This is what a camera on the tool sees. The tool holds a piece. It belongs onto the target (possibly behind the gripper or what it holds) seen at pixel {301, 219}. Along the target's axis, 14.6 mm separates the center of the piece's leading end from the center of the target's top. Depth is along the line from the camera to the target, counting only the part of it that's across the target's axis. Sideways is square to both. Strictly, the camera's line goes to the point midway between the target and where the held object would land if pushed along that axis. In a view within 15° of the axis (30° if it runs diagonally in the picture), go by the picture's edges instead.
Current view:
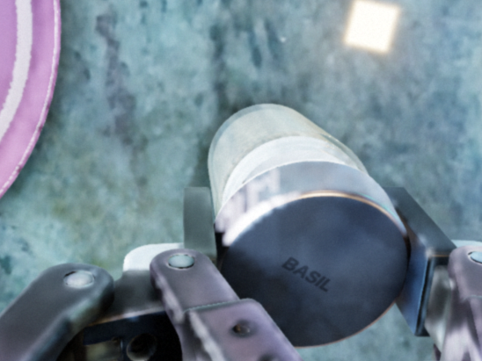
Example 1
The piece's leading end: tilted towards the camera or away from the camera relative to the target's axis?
towards

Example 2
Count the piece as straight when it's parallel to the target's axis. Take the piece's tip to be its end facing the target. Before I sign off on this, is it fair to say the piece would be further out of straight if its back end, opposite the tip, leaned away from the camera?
Yes
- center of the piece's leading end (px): [302, 240]
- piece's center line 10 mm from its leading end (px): [311, 265]
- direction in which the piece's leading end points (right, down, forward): [-0.09, -0.51, 0.85]
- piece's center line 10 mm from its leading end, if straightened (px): [309, 254]
